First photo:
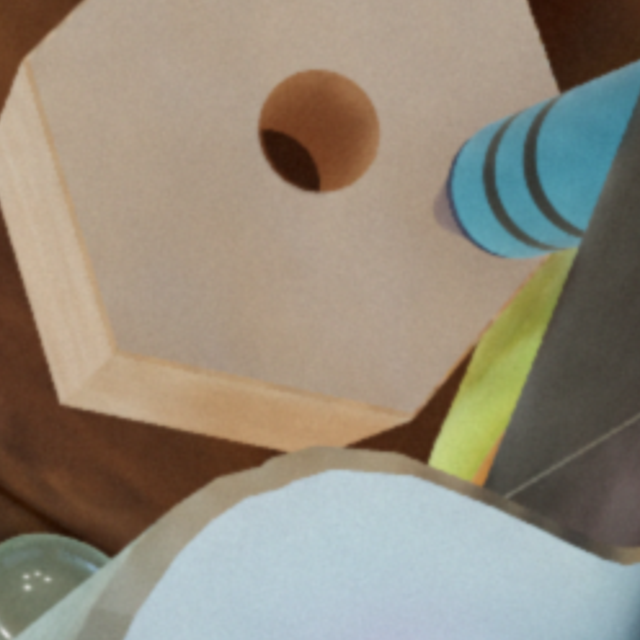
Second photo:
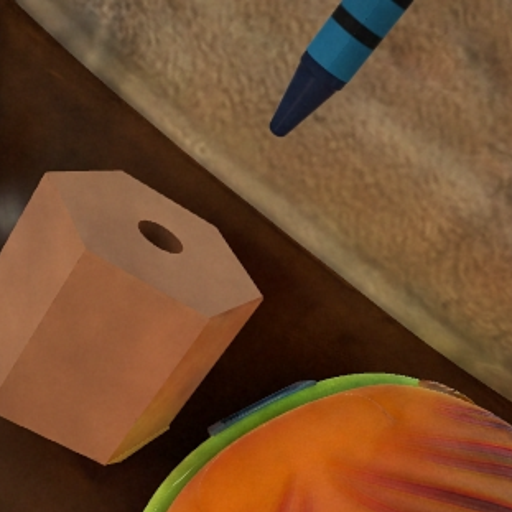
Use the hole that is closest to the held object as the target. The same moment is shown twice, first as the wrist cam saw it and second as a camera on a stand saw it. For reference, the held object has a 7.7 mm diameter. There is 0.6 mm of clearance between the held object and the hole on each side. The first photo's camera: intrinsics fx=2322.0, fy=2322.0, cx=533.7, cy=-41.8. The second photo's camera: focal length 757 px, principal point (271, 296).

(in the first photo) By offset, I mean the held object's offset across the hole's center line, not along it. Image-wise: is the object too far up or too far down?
Too far down
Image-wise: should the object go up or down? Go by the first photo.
Up
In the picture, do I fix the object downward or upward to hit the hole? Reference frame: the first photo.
Fix it upward in the picture.
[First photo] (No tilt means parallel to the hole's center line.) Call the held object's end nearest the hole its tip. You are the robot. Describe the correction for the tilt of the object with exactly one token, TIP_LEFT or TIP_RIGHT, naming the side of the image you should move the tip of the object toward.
TIP_RIGHT
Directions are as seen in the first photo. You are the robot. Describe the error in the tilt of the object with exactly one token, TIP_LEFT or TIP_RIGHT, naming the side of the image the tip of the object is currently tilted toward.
TIP_LEFT
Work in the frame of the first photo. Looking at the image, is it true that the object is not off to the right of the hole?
No
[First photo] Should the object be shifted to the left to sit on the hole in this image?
Yes
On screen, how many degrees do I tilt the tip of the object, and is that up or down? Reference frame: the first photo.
5°, down
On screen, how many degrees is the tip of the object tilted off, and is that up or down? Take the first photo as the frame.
5°, up
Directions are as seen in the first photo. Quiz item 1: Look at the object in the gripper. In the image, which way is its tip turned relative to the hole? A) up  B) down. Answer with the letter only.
A
